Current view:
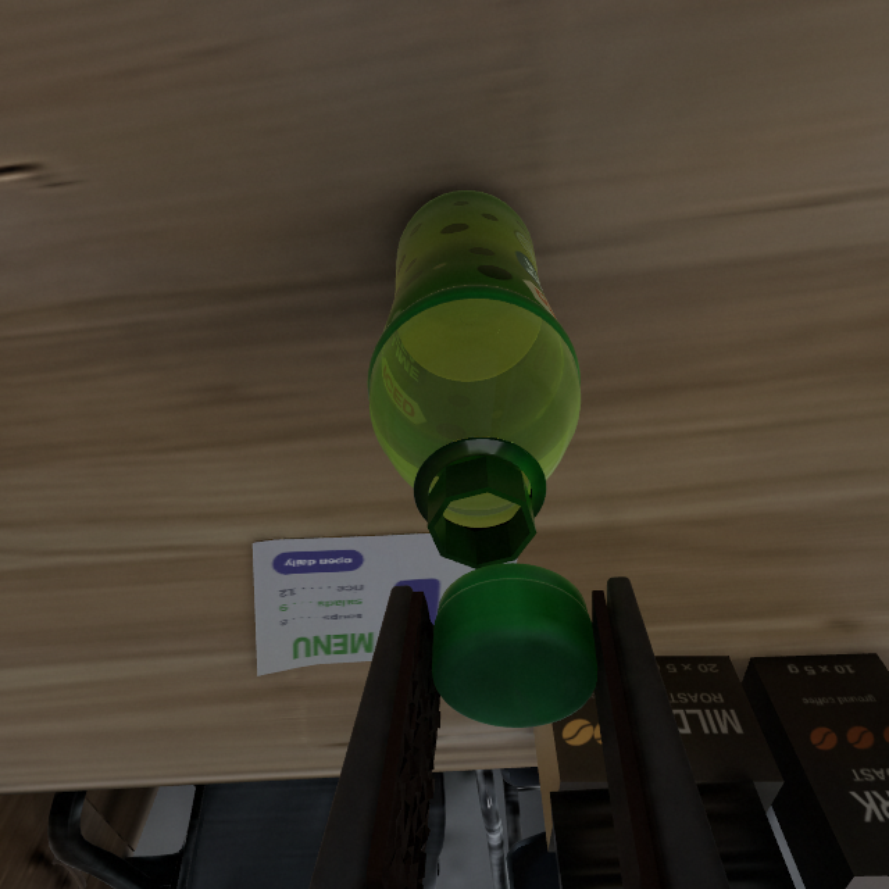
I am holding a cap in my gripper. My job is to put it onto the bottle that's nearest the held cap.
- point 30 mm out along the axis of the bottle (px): [488, 640]
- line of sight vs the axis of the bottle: 42°
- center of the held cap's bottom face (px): [511, 616]
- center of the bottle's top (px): [481, 530]

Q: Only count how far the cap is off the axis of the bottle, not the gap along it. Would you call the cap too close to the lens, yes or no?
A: No

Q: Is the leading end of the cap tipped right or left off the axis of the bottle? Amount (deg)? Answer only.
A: right, 3°

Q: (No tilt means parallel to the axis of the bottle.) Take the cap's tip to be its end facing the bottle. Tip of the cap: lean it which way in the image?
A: Left
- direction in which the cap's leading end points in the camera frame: [0.06, -0.56, 0.82]
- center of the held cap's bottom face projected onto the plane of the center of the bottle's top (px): [503, 535]
